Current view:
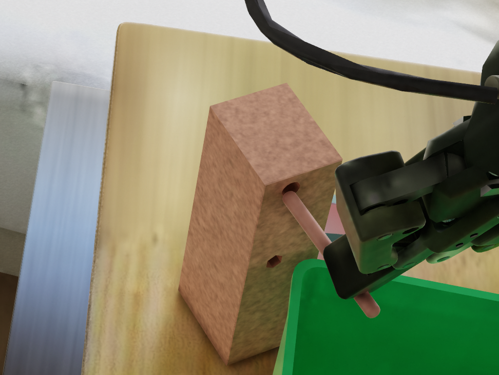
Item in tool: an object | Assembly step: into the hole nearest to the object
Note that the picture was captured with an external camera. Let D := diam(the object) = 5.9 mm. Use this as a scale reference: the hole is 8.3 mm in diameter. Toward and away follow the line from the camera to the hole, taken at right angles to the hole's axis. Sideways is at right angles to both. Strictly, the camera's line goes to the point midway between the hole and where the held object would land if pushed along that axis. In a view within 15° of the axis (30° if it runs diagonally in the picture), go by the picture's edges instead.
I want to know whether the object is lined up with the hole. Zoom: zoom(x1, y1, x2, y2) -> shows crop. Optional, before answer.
zoom(240, 160, 340, 260)
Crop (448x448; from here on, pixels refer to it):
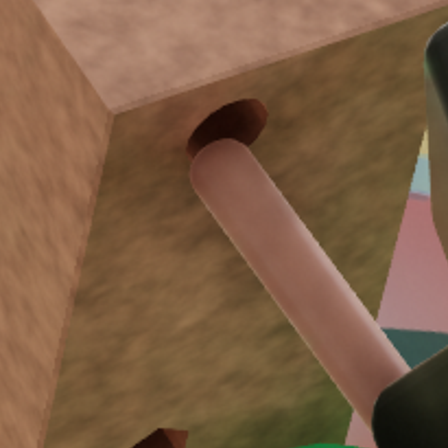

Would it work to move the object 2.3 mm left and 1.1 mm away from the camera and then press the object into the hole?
Not yet. That move goes the wrong way. Shift the object 2.3 mm right and 1.1 mm away from the camera. Then push it straight in.
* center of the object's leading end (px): (210, 154)
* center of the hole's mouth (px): (226, 132)
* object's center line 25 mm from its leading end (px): (356, 354)
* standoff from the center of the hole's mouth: 1.5 mm
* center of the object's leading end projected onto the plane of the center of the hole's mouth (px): (201, 142)
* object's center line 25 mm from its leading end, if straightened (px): (351, 356)
